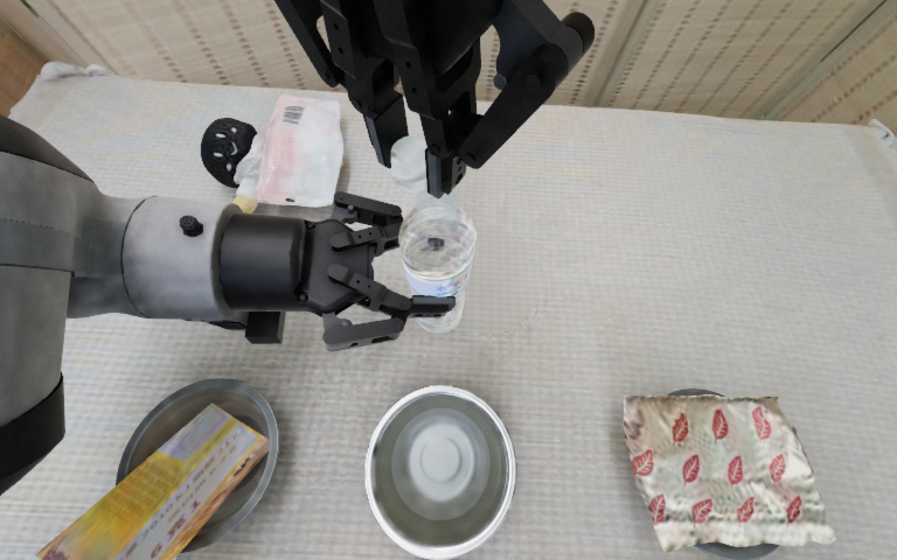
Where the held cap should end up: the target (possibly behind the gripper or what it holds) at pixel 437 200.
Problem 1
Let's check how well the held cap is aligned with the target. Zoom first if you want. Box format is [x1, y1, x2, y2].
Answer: [340, 110, 480, 250]
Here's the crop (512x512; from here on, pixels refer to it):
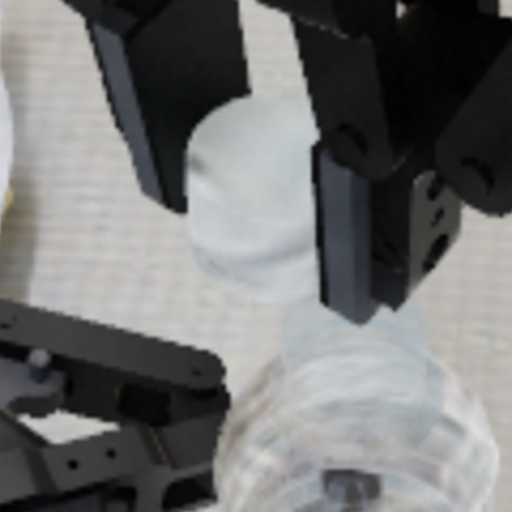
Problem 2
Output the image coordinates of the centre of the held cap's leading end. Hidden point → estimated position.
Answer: [282, 235]
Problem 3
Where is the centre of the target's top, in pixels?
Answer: [355, 331]
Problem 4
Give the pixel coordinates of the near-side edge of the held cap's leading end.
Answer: [285, 304]
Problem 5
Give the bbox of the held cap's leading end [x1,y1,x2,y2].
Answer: [187, 171, 374, 304]
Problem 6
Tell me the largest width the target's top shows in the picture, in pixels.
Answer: 149 px
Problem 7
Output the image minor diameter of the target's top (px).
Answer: 122 px
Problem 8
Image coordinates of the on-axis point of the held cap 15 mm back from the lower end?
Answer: [283, 159]
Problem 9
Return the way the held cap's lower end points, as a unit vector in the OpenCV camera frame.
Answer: [-0.10, 0.49, 0.86]
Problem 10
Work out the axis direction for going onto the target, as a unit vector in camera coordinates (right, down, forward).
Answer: [-0.03, 0.40, 0.92]
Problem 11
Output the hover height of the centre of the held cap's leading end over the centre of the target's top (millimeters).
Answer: 10.2 mm
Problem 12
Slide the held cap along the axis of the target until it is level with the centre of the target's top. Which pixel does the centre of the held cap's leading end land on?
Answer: [285, 276]
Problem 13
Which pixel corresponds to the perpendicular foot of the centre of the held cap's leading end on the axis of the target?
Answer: [355, 291]
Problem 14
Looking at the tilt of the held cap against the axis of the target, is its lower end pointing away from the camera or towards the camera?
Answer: towards
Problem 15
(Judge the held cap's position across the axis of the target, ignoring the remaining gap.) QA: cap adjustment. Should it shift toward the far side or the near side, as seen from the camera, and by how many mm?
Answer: Near side, 12.1 mm
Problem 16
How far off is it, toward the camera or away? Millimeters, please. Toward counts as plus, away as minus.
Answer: -12.1 mm
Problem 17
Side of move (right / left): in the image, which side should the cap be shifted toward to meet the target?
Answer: Right
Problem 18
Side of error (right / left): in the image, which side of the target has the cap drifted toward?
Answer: Left
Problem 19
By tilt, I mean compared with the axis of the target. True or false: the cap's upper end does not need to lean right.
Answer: true
